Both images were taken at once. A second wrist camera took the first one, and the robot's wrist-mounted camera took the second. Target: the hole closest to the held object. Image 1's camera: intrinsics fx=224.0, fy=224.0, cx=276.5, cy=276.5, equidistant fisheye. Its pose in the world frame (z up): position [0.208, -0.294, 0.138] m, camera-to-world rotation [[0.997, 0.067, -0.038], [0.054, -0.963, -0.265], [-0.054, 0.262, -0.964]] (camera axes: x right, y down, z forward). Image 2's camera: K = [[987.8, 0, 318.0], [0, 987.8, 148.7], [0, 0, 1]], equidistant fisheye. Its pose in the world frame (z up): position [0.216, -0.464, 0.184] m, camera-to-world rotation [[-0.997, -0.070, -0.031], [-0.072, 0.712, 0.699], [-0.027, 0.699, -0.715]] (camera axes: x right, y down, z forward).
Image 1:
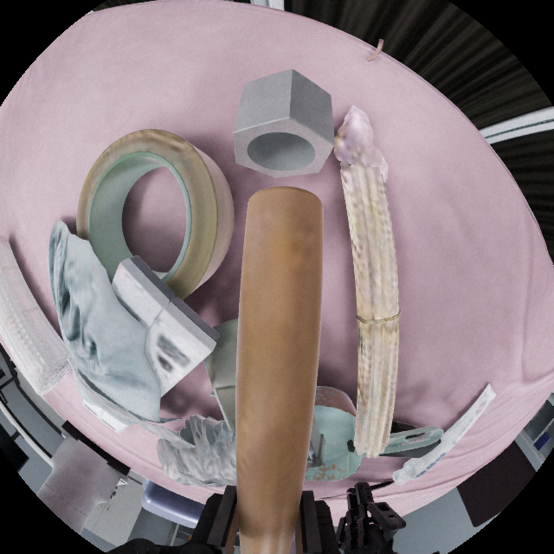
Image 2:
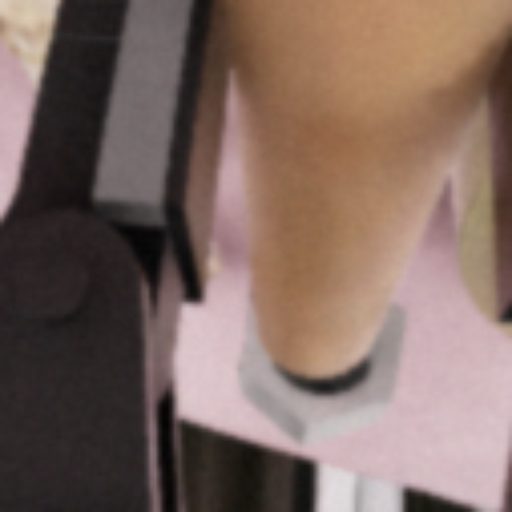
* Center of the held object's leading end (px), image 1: (285, 202)
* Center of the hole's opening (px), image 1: (281, 153)
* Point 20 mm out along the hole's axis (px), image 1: (277, 197)
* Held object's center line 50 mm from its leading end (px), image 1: (278, 347)
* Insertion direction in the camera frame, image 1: [0.07, -0.99, 0.07]
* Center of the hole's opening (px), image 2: (324, 340)
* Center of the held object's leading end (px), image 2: (316, 319)
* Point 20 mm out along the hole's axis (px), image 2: (330, 317)
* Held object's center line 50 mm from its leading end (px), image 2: (327, 254)
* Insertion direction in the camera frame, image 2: [-0.06, 0.44, 0.90]
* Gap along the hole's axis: 23 mm
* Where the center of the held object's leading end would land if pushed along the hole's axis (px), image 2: (311, 345)
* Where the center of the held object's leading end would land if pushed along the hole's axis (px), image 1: (289, 151)
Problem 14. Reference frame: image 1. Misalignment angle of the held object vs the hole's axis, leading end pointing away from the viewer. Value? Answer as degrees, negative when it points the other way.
3
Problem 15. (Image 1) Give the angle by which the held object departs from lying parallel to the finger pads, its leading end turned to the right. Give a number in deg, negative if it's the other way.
0
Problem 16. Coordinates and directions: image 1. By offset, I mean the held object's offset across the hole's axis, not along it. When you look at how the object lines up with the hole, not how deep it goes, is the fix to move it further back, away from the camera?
Yes
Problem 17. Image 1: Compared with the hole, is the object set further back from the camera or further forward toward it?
Further forward
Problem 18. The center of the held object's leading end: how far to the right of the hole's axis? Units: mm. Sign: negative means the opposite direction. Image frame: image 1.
3
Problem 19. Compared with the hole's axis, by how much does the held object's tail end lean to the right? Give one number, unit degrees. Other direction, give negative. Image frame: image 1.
1
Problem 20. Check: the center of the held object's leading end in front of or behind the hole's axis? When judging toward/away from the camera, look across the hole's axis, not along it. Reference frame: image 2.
In front
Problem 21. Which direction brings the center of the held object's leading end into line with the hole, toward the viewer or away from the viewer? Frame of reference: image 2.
Away
